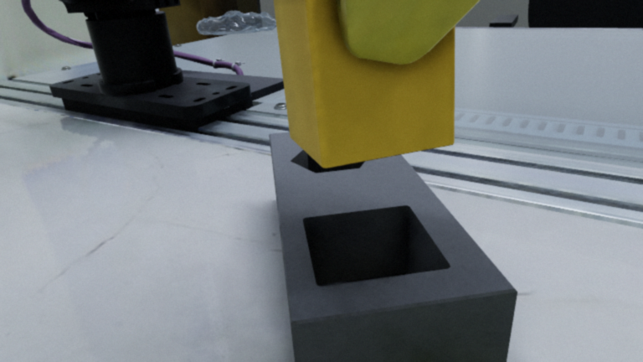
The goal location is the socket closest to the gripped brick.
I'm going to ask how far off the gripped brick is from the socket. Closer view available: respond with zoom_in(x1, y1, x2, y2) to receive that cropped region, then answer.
zoom_in(180, 32, 510, 362)
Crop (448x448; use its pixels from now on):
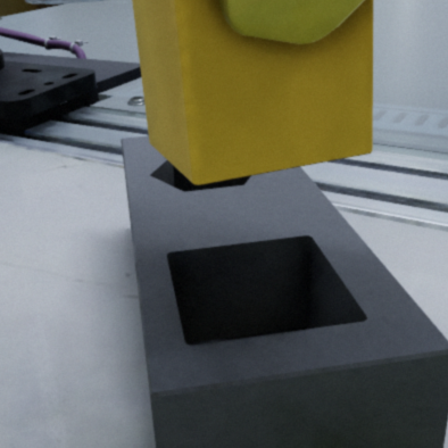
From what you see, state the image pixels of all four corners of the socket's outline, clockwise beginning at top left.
[166, 252], [310, 234], [369, 320], [185, 346]
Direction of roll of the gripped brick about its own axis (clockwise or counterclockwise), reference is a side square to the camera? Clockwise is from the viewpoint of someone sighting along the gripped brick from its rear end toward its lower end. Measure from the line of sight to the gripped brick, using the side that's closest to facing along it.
Counterclockwise
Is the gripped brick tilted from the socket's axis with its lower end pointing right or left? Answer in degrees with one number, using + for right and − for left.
2
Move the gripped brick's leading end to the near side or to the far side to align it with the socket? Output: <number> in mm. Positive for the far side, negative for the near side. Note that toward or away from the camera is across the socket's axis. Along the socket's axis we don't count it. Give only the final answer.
-0.3
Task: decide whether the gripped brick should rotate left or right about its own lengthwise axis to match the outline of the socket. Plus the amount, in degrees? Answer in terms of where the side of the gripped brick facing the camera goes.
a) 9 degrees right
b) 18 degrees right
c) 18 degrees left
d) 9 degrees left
d
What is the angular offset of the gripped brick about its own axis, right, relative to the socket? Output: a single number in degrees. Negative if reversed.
9
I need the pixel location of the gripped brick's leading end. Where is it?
[251, 147]
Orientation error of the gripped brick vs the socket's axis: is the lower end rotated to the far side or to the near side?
Near side
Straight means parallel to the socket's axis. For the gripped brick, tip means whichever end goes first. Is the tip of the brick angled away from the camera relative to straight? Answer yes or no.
no
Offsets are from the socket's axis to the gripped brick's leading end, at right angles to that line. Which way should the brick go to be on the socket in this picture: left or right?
right
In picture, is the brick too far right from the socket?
No
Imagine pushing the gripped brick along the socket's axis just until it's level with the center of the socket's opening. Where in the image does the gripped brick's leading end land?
[253, 282]
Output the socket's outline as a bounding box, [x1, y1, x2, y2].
[166, 234, 369, 346]
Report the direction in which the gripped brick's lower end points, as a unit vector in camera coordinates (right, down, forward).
[0.09, 0.94, 0.34]
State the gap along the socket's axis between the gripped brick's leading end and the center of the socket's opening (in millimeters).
29.2 mm
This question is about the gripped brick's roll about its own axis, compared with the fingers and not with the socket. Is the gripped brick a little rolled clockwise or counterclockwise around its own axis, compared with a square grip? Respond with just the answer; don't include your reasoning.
Counterclockwise
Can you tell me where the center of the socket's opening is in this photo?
[256, 282]
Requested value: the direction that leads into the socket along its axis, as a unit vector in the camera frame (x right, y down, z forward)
[0.06, 0.90, 0.42]
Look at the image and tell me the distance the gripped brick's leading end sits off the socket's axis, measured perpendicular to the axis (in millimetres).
0.7 mm
